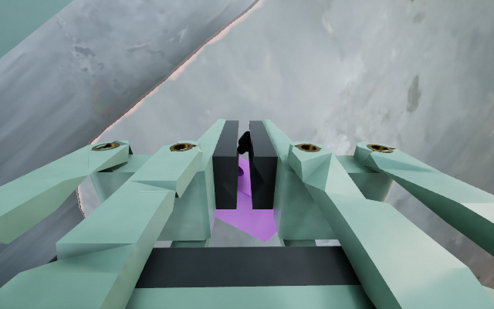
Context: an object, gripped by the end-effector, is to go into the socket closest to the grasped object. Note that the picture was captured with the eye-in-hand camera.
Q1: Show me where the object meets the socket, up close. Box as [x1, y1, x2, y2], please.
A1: [170, 110, 270, 210]
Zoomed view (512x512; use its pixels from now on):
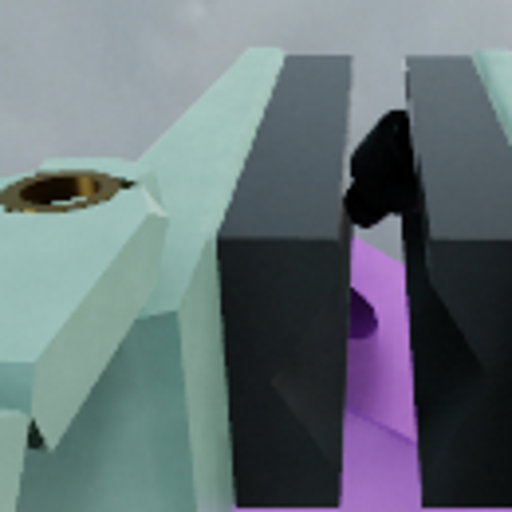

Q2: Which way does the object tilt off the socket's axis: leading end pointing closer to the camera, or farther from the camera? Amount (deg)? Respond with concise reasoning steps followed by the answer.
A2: If it were straight, the object would be seen about 62° from end-on
It's seen about 44° from end-on
Its tail end leans 62 - 44 = 18° closer to the camera, so its leading end points farther from the camera
Final answer: 18 degrees farther
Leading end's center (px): [358, 211]
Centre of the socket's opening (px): [341, 307]
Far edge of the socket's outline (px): [353, 287]
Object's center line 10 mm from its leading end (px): [400, 165]
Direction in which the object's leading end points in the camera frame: [-0.49, 0.50, 0.71]
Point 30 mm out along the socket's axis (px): [472, 119]
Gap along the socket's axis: 12.6 mm
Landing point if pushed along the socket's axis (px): [309, 286]
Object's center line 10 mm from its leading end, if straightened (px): [401, 146]
